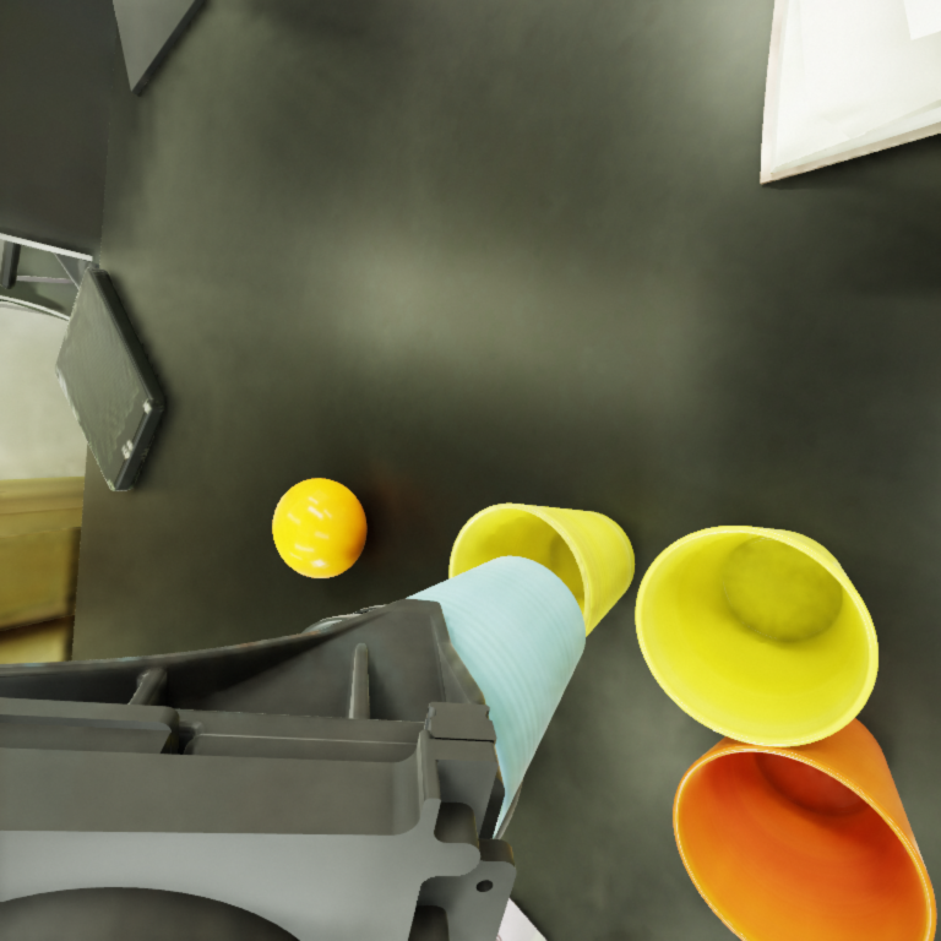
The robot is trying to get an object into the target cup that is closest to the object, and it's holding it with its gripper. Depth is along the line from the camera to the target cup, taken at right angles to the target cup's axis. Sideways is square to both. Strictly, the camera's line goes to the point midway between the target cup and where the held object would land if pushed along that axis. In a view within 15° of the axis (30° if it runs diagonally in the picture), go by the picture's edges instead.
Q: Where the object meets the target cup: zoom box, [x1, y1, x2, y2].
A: [390, 420, 720, 750]
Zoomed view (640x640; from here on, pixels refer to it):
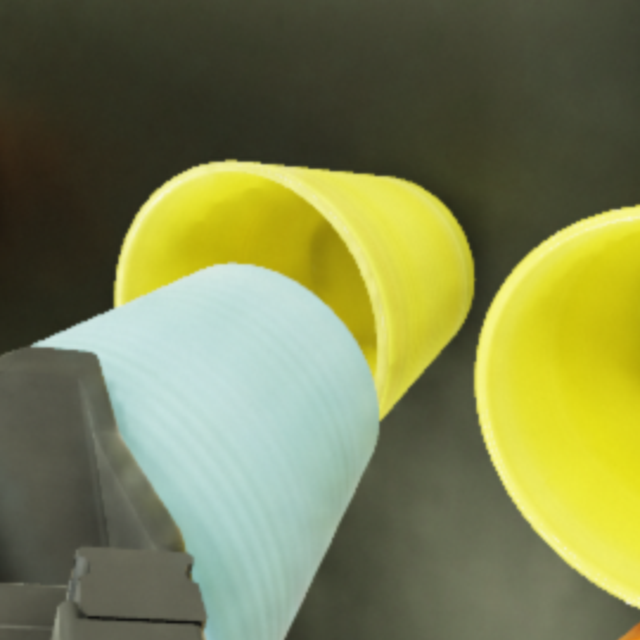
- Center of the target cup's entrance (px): (237, 323)
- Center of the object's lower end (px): (266, 376)
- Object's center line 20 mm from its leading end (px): (219, 423)
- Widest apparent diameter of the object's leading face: 257 px
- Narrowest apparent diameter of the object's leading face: 180 px
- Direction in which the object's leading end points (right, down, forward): [0.58, -0.28, 0.77]
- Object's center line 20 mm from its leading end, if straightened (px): (215, 400)
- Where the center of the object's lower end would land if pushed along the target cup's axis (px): (298, 361)
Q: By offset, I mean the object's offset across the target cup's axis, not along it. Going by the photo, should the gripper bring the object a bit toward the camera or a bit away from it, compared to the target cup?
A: A bit away from the camera, 11.9 mm.
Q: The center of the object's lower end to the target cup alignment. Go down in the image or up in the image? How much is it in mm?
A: 13.4 mm up
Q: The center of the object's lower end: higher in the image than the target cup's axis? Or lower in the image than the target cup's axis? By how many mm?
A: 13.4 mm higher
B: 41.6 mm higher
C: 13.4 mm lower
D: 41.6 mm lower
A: C
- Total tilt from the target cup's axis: 14°
